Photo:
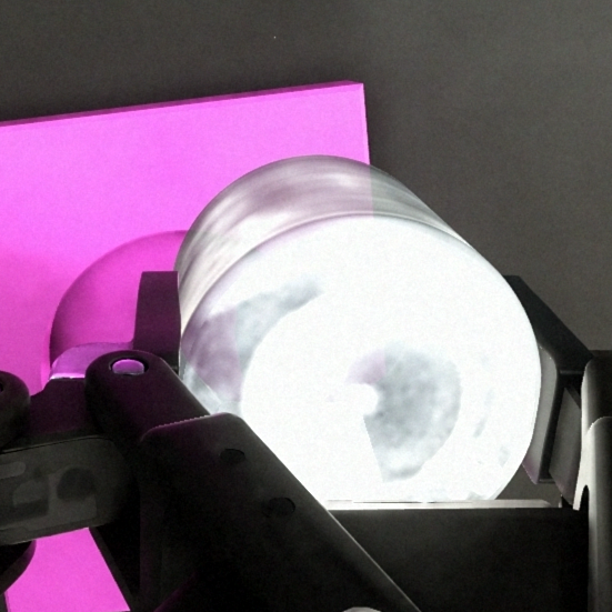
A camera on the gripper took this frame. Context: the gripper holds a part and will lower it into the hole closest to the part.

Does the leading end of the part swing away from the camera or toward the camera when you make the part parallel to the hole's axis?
away
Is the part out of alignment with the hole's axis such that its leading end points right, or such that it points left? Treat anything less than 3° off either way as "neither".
neither
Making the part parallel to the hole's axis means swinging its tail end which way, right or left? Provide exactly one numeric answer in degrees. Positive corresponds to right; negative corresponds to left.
-1
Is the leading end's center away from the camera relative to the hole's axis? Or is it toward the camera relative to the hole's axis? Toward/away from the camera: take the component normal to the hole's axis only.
toward
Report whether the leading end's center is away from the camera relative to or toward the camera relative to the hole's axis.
toward
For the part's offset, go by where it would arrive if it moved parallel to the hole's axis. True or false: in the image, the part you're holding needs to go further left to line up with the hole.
True
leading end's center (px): (303, 302)
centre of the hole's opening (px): (176, 378)
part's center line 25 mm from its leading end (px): (322, 349)
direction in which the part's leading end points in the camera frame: [-0.03, -0.26, 0.96]
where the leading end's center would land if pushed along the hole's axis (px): (301, 298)
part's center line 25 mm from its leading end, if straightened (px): (320, 341)
